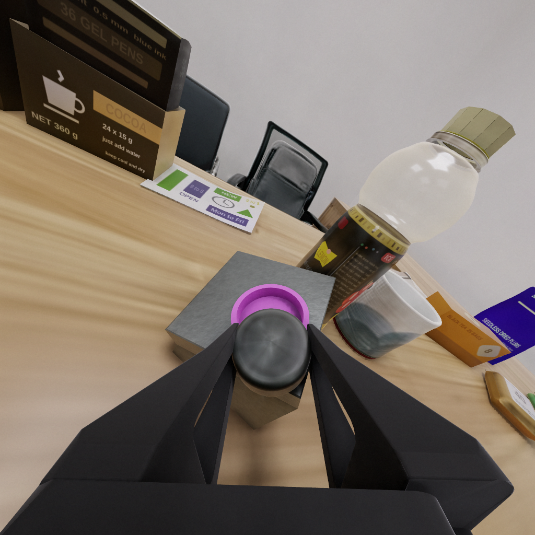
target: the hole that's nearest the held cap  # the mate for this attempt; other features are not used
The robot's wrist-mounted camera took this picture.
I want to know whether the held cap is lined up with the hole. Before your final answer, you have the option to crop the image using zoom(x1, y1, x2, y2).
zoom(170, 205, 500, 535)
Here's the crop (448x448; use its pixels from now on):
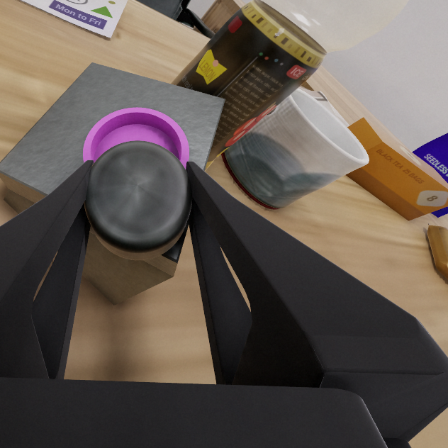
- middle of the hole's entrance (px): [135, 146]
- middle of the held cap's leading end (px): [138, 201]
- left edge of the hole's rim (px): [90, 149]
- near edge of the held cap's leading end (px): [140, 260]
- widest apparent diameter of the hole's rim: 91 px
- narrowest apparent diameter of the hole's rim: 78 px
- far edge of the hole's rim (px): [133, 112]
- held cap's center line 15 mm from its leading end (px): [137, 188]
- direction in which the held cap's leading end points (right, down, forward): [0.02, 0.68, 0.74]
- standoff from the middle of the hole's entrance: 3.0 mm
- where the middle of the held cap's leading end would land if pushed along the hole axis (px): [138, 204]
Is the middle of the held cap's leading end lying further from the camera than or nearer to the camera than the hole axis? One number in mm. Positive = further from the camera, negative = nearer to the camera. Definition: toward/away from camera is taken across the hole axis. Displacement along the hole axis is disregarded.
-29.4
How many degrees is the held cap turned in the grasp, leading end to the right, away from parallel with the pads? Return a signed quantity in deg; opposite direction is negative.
1
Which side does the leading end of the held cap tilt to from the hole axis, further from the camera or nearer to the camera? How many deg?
further, 4°
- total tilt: 5°
